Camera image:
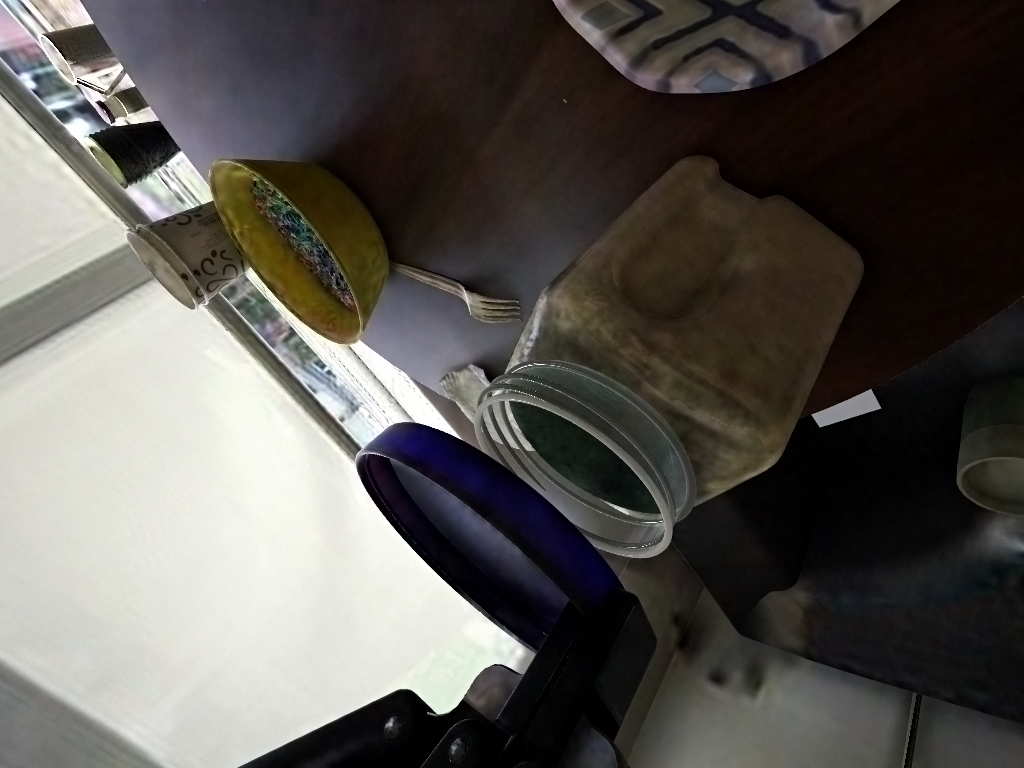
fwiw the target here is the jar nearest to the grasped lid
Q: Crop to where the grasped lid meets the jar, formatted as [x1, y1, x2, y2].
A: [260, 200, 800, 740]
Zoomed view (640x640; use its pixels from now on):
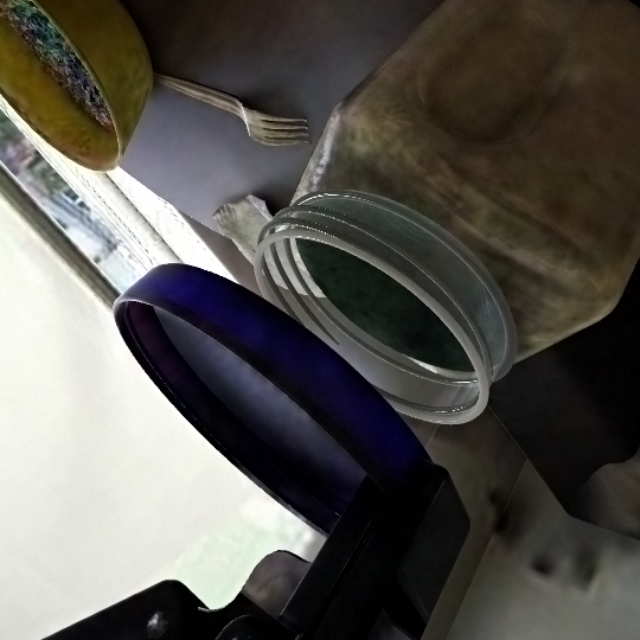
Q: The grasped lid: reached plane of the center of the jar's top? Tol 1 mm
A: No
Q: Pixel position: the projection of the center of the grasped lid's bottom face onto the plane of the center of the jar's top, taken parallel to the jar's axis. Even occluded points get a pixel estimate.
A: (349, 310)
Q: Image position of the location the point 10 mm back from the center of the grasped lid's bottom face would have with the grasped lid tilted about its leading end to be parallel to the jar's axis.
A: (260, 429)
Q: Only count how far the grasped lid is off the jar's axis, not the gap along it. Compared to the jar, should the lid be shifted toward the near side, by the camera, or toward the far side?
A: Toward the far side, 10.9 mm.
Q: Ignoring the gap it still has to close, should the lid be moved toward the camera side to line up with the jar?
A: No
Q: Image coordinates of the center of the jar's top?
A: (357, 335)
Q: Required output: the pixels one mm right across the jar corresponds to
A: 3.3
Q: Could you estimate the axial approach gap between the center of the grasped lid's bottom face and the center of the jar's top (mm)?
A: 33.2
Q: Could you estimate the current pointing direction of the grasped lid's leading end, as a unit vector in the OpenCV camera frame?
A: [0.60, -0.63, 0.50]
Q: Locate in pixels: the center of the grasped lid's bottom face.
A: (283, 398)
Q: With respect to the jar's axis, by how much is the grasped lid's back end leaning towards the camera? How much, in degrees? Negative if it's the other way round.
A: 0
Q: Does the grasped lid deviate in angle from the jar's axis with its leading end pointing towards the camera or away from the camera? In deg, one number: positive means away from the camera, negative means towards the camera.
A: 0
